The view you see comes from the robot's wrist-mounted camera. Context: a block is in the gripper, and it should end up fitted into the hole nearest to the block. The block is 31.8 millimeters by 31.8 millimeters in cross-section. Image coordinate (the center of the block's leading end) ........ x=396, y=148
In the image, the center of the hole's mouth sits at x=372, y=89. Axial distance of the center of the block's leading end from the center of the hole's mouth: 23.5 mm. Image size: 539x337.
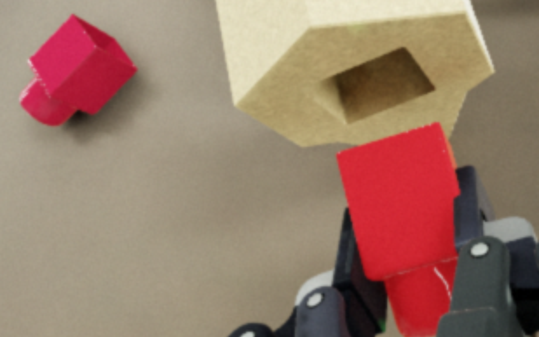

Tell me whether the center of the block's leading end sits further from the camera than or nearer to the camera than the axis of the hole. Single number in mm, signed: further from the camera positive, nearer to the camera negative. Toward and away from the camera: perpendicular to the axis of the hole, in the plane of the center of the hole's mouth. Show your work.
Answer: Leading end at x=396, y=148, hole at x=372, y=89
Gap along the axis ≈ 23.5 mm
Pushed straight in, it lands at x=379, y=84
Its miss has a component of 3.6 px nearer to the camera
Scale that way ≈ 1.43 px/mm
Offset = 3.6 / 1.43 = 2.5 mm
Final answer: -2.5
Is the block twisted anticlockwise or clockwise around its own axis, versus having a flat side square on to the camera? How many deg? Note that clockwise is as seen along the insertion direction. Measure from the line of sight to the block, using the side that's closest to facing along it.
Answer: 7° anticlockwise
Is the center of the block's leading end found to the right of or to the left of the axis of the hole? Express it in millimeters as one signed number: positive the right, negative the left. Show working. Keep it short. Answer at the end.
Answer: Leading end at x=396, y=148, hole at x=372, y=89
Gap along the axis ≈ 23.5 mm
Pushed straight in, it lands at x=379, y=84
Its miss has a component of 7.8 px to the right
Scale that way ≈ 3.05 px/mm
Offset = 7.8 / 3.05 = 2.6 mm
Final answer: +2.6
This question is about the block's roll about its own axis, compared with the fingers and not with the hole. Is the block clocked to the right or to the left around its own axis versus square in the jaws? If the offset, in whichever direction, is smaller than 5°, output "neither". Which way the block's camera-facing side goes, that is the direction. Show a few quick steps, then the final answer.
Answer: Across its leading end, its midline runs from x=348, y=163 to x=445, y=134
Square in the fingers, that would run from x=350, y=164 to x=444, y=132
So it's rolled about 7° to the right
Final answer: Right
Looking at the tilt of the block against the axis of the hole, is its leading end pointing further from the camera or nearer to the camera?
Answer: Nearer
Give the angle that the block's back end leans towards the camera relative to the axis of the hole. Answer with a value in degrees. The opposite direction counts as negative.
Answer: -7
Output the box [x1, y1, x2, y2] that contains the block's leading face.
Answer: [334, 120, 450, 172]
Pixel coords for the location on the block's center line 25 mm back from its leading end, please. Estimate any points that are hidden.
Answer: x=417, y=226
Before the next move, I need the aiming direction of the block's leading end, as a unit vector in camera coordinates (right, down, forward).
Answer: [-0.25, -0.94, 0.24]
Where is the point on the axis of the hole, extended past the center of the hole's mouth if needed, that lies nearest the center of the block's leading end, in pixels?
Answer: x=389, y=153
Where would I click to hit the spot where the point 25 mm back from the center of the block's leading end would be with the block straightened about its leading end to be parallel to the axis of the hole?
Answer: x=417, y=224
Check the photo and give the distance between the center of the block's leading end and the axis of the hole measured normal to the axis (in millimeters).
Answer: 3.6
